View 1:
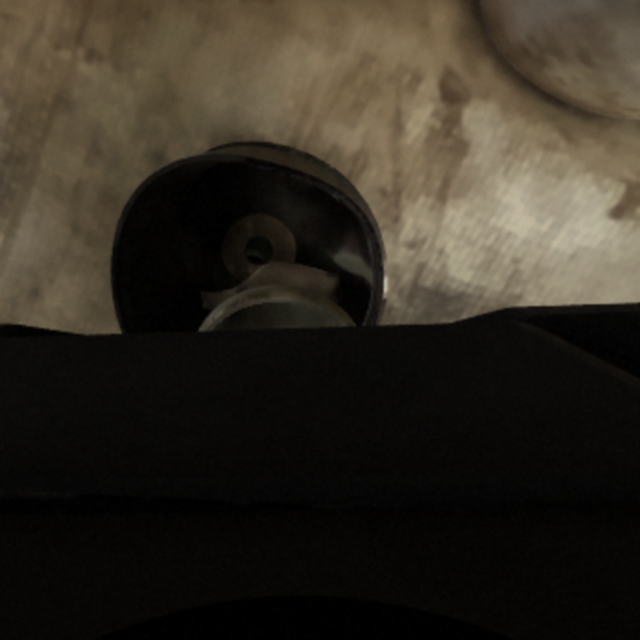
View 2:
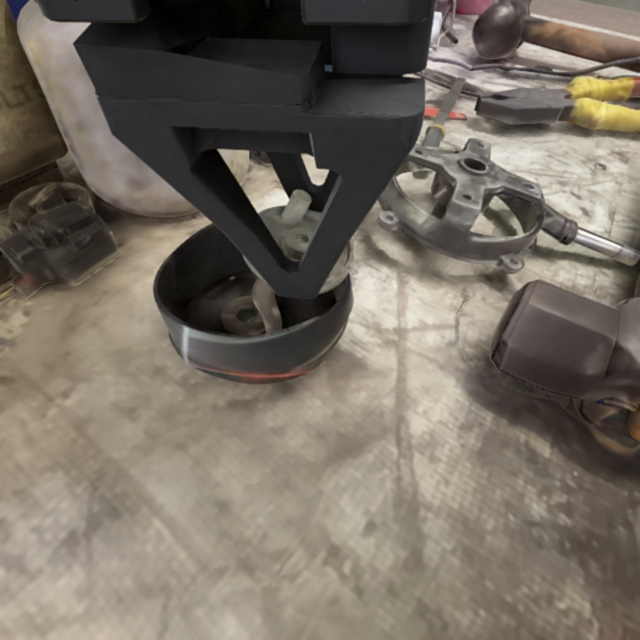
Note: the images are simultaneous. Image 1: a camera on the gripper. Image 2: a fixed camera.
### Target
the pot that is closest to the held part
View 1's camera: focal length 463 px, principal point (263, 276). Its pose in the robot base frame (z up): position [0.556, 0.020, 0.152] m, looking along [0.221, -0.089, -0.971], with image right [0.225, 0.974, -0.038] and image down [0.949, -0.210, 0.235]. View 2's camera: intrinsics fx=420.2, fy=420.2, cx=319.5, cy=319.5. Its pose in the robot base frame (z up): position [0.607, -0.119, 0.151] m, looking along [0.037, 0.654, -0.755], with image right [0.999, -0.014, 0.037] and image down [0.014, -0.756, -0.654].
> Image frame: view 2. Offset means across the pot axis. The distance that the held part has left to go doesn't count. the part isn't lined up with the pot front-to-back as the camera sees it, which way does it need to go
forward, toward the camera

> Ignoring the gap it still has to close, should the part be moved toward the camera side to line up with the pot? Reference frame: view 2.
Yes

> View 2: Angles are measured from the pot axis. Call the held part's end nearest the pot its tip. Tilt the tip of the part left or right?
Right

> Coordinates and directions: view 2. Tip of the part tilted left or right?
Left

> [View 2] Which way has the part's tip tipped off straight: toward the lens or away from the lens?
Away from the lens, by 4°.

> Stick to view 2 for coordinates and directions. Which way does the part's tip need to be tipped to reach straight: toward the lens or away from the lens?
Toward the lens, by 4°.
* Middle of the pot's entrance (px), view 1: (239, 299)
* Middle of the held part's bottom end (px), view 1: (277, 362)
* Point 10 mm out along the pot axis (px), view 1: (236, 311)
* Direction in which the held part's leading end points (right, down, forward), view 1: [0.06, -0.39, 0.92]
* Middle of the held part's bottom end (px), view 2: (298, 253)
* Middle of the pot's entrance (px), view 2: (254, 271)
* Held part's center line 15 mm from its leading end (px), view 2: (304, 223)
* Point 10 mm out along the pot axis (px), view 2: (251, 251)
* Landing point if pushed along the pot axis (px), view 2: (298, 262)
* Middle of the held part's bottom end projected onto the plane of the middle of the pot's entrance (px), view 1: (277, 355)
